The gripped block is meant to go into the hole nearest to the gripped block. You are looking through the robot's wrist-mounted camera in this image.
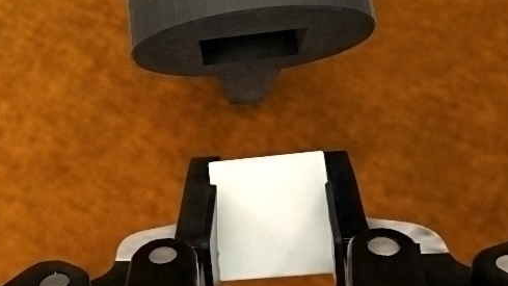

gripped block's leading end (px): [267, 161]
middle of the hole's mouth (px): [251, 48]
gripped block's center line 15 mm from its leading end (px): [275, 229]
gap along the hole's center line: 27.9 mm
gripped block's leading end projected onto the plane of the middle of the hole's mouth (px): [251, 44]
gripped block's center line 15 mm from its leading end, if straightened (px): [276, 229]
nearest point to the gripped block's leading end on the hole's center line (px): [267, 163]

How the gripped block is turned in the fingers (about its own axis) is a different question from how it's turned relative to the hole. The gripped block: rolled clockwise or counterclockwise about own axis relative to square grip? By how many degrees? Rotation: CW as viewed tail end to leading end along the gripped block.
0 deg

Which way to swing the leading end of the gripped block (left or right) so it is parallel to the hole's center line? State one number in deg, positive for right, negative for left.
-1

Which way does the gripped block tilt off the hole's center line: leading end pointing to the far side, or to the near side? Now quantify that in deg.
1 deg to the far side

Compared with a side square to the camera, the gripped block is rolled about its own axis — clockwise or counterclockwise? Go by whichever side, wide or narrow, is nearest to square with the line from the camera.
counterclockwise

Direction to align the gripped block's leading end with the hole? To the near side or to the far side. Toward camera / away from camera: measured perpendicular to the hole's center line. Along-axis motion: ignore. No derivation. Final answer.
far side

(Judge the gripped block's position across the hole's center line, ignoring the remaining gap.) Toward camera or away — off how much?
3.7 mm toward the camera.

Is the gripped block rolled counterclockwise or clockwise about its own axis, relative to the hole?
counterclockwise
